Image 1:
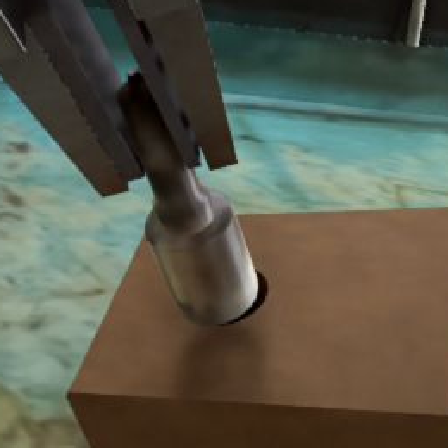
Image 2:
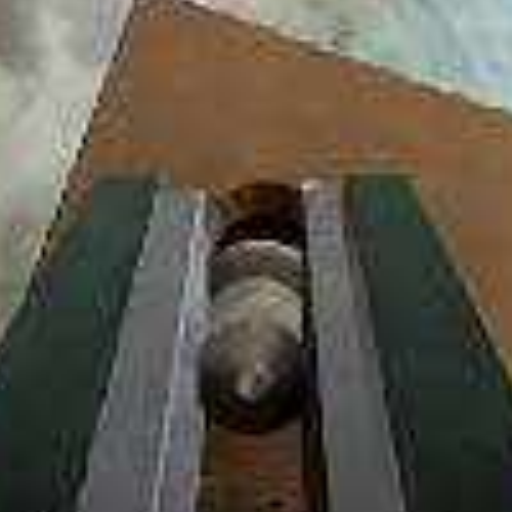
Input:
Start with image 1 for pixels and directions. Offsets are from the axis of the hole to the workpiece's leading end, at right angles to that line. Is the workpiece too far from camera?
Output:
No

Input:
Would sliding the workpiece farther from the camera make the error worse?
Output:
No

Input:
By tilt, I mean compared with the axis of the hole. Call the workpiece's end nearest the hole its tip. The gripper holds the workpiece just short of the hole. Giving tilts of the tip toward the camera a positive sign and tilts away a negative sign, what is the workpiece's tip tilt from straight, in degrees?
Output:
-7°
